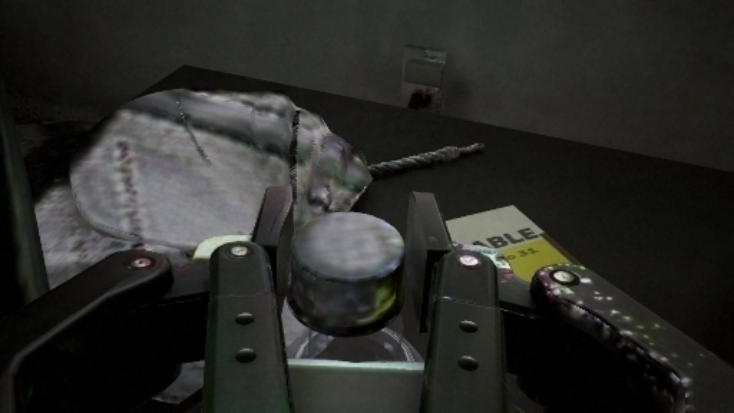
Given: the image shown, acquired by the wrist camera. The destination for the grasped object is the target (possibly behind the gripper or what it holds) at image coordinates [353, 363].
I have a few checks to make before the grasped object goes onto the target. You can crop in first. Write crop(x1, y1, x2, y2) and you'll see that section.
crop(200, 153, 460, 413)
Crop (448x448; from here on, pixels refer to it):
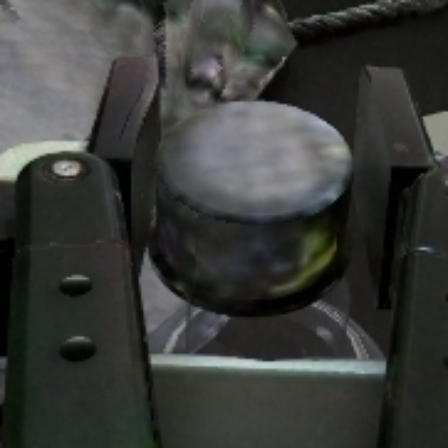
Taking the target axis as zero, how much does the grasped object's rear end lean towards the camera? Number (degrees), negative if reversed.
1
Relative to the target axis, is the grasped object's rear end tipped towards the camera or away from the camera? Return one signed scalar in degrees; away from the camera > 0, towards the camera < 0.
-1
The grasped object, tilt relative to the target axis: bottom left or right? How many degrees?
0 degrees
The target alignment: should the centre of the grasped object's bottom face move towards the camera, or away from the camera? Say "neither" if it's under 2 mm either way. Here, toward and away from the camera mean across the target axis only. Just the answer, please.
towards
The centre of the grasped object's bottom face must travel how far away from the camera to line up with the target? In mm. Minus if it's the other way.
-6.1
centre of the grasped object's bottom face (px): (249, 244)
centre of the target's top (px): (264, 362)
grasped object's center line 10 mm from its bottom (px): (252, 196)
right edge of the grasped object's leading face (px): (351, 250)
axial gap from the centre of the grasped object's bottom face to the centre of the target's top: 19.9 mm
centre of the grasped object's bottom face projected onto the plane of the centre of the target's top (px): (244, 333)
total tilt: 1 degree
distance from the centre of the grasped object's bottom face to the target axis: 7.0 mm
